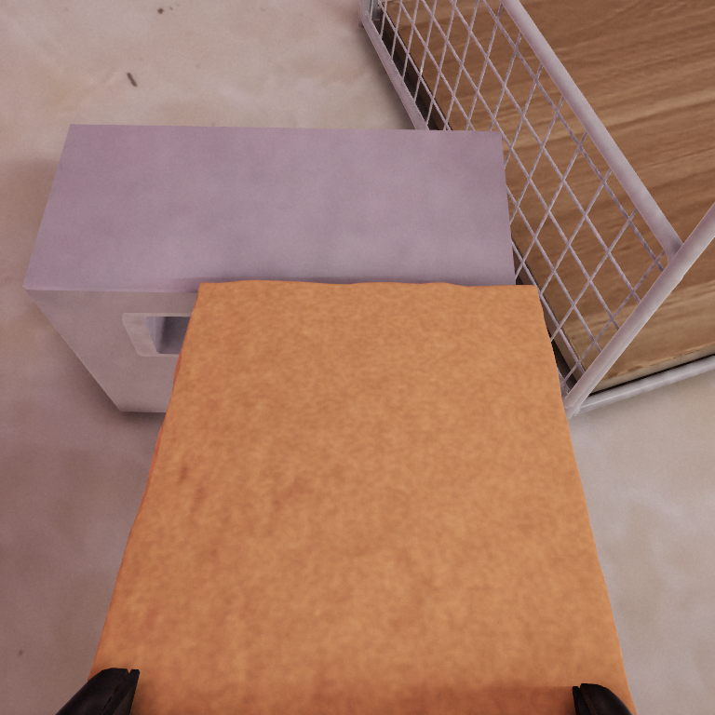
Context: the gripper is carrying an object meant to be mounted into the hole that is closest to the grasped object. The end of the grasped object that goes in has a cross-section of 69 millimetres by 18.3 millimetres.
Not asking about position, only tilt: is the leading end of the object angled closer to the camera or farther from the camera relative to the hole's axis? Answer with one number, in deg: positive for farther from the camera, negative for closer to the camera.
15.3
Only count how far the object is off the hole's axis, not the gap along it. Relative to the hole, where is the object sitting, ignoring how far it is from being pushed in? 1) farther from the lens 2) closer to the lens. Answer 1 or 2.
2
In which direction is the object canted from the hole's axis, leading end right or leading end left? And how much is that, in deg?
1.5 degrees right
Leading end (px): (362, 312)
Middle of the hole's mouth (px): (289, 338)
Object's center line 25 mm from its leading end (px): (358, 406)
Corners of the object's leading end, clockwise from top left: (191, 275), (536, 282), (520, 346), (206, 339)
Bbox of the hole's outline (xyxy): [137, 314, 434, 359]
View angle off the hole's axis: 61.3 degrees
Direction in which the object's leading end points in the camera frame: [0.03, -0.73, 0.68]
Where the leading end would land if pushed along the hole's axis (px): (363, 274)
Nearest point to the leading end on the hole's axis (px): (286, 371)
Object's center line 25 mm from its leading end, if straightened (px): (359, 425)
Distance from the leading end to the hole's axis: 34.1 mm
